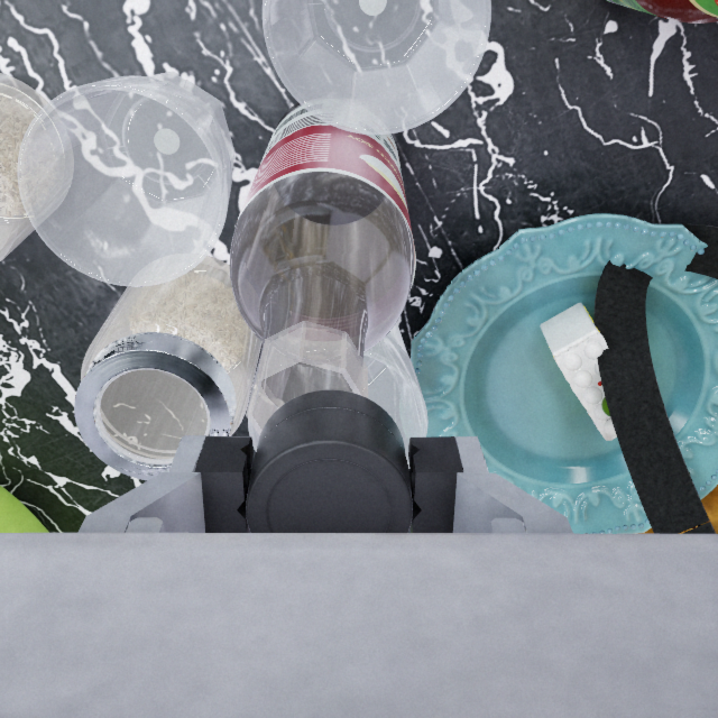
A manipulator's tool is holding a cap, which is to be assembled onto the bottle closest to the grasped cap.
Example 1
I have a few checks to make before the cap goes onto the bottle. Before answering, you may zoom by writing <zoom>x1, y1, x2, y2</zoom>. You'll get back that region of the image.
<zoom>180, 240, 490, 550</zoom>
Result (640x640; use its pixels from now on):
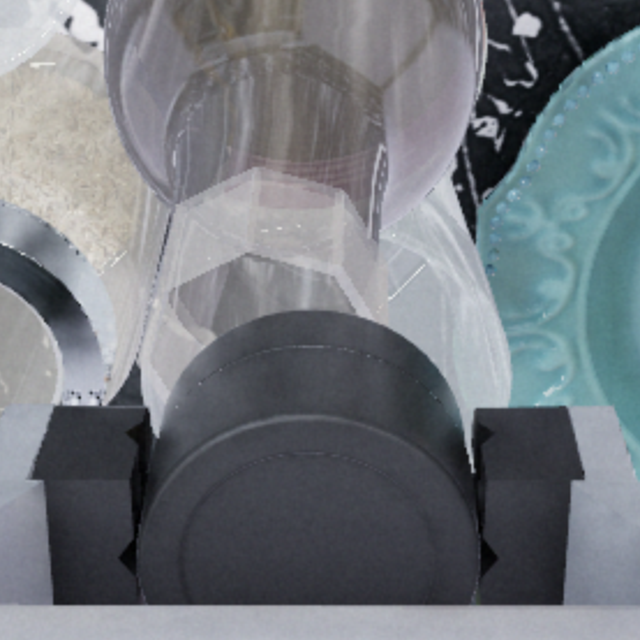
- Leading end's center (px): (312,444)
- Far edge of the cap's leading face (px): (301,571)
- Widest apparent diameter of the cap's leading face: 303 px
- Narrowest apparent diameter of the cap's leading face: 263 px
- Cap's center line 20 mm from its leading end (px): (309,548)
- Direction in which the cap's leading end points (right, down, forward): [-0.02, -0.40, 0.92]
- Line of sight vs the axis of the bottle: 32°
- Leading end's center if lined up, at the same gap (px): (254,422)
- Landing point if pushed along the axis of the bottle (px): (315,373)
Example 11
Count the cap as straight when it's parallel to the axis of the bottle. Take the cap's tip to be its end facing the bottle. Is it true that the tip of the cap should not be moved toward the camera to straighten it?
No
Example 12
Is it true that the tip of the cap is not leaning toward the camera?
Yes
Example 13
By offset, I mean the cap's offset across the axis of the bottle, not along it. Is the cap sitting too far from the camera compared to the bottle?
Yes
